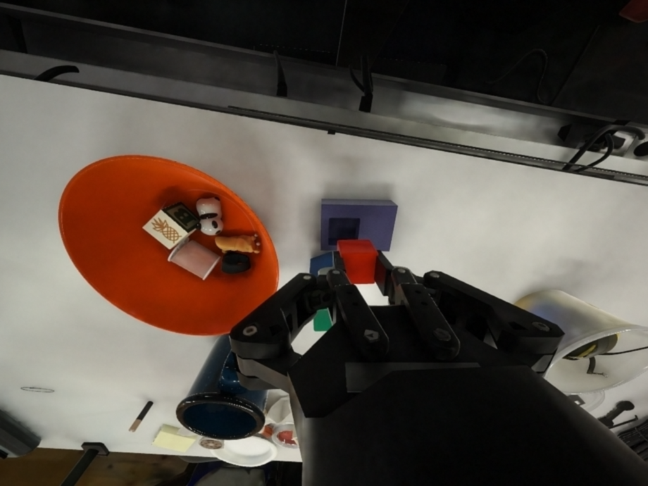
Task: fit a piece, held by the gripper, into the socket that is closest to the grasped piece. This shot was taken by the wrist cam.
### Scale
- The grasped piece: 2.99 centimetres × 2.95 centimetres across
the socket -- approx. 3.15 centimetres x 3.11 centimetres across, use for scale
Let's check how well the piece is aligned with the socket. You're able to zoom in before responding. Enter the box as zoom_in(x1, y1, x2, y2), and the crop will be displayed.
zoom_in(300, 190, 400, 290)
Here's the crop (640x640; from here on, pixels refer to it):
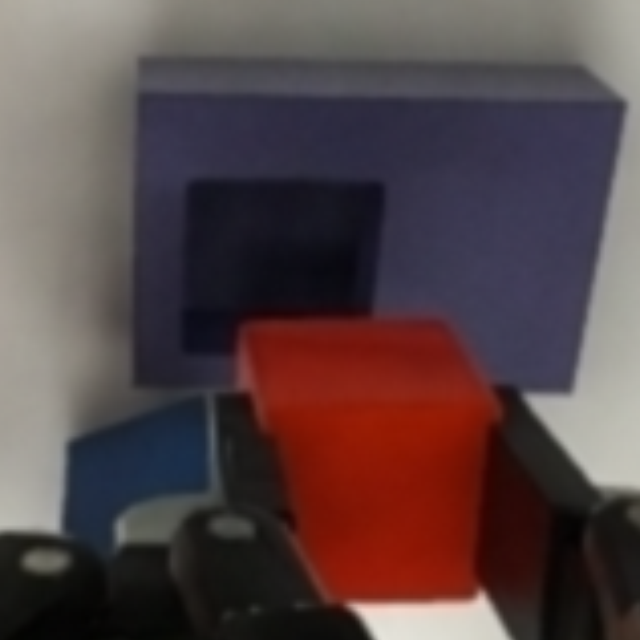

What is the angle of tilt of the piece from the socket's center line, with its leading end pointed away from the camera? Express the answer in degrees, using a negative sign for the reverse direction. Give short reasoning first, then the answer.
If it were straight, the piece would be seen about 31° from end-on
It's seen about 27° from end-on
Its back end leans 31 - 27 = 4° toward the camera, so its leading end points away from the camera
Answer: +4

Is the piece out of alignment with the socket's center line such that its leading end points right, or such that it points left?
Left

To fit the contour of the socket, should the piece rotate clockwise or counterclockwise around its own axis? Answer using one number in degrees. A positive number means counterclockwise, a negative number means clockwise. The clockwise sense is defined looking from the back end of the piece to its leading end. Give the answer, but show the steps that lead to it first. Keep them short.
Across its leading end, its midline runs from [235, 410] to [438, 408]
Matched to the socket, that would run from [235, 408] to [438, 410]
So it's rolled about 1° counterclockwise
Answer: -1

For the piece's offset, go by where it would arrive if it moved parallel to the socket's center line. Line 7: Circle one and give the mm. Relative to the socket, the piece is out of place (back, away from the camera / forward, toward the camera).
Back, away from the camera, 11.7 mm
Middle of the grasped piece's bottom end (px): [337, 409]
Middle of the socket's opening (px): [280, 270]
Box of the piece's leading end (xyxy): [233, 314, 447, 499]
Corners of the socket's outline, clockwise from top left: [186, 177], [387, 181], [368, 357], [180, 354]
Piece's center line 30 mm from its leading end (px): [375, 513]
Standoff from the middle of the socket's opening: 27.3 mm
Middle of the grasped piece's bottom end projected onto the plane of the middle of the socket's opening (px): [315, 328]
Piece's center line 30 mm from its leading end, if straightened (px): [369, 527]
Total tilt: 4°
